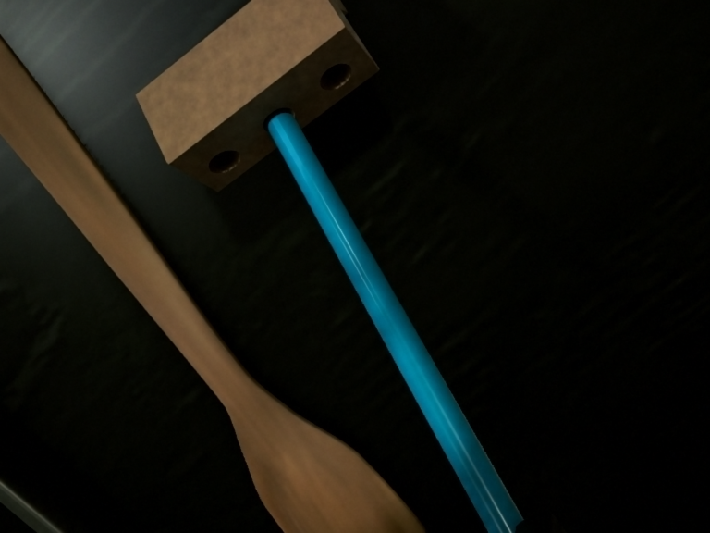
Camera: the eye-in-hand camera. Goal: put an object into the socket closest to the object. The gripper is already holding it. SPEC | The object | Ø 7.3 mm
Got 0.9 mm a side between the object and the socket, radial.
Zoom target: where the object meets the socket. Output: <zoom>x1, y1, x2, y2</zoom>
<zoom>230, 80, 360, 210</zoom>
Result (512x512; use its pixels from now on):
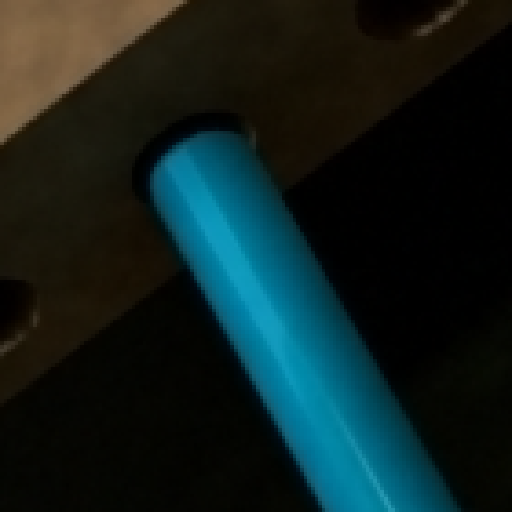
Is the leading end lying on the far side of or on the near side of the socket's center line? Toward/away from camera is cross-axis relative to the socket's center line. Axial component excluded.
Near side
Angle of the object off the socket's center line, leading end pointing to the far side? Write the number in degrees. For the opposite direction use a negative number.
0
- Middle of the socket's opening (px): (194, 160)
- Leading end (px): (196, 162)
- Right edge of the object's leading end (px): (245, 134)
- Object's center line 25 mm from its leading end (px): (361, 456)
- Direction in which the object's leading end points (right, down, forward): [-0.45, -0.80, 0.40]
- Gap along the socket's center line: 2.1 mm
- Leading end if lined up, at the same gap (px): (207, 183)
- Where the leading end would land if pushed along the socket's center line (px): (182, 138)
